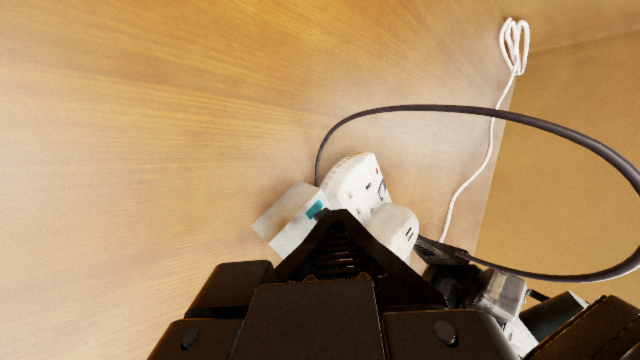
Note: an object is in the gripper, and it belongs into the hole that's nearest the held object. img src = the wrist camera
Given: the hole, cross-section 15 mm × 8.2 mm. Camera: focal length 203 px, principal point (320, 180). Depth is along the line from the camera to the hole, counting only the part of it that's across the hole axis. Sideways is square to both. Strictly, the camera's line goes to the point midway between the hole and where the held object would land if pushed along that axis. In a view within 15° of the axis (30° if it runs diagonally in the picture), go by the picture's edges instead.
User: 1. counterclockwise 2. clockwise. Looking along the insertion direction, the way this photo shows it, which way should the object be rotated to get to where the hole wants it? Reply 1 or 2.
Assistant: 1
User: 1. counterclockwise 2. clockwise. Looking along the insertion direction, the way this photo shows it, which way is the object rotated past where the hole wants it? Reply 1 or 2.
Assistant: 2
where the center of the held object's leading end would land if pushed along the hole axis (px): (316, 211)
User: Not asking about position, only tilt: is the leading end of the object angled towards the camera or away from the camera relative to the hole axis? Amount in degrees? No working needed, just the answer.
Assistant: away, 0.3°
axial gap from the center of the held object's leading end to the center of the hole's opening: 4.9 mm
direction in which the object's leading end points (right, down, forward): [-0.58, -0.27, 0.77]
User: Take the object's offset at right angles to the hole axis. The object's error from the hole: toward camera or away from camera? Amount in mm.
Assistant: Away from camera, 2.1 mm.
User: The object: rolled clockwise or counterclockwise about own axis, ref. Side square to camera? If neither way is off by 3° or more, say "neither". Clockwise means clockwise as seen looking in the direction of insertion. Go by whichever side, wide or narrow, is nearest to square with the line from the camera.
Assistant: clockwise
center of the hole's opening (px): (314, 209)
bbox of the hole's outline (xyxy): [305, 198, 323, 220]
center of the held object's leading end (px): (320, 213)
